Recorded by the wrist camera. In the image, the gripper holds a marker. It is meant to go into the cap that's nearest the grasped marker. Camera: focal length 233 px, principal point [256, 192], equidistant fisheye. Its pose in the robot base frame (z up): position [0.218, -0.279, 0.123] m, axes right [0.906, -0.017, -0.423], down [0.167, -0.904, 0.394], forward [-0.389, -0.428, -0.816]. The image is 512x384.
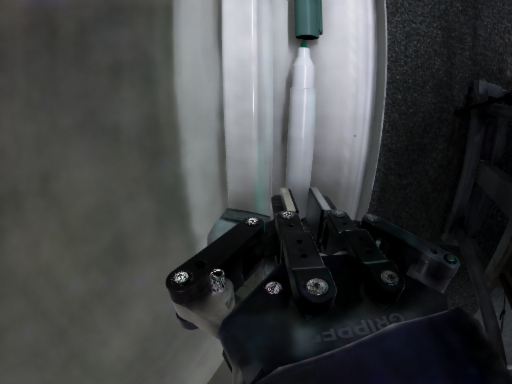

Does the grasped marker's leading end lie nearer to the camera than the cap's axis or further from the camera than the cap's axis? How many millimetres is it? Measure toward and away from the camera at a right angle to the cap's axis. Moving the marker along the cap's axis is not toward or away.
Can't tell exactly from this view: probably between 9.0 mm nearer and 4.0 mm further. I'd look again from closer, or from another side.
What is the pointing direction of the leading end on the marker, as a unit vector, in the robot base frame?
[0.01, 1.00, -0.02]
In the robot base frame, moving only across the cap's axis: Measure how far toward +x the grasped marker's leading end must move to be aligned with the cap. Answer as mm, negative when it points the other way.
1.6
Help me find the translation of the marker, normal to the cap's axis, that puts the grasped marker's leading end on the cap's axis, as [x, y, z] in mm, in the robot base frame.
[1.6, 0.0, -1.4]
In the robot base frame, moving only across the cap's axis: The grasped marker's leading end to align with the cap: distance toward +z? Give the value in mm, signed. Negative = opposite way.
-1.4
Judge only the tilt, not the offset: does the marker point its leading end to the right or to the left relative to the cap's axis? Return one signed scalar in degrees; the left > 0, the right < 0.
-0.8
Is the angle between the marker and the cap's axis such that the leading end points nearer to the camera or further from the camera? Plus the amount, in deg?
0.5 deg further
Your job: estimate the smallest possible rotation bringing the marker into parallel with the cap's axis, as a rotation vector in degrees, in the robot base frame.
[1, 0, 1]
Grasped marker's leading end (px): [303, 42]
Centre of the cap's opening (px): [306, 37]
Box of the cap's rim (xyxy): [295, 34, 317, 39]
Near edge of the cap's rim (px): [306, 34]
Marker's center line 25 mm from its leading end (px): [303, 80]
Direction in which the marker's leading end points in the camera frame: [0.00, -0.91, -0.41]
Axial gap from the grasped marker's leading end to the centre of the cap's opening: 3.6 mm
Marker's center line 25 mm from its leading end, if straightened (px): [303, 80]
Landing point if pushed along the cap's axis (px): [303, 37]
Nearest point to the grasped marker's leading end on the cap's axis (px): [306, 42]
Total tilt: 0.9 deg
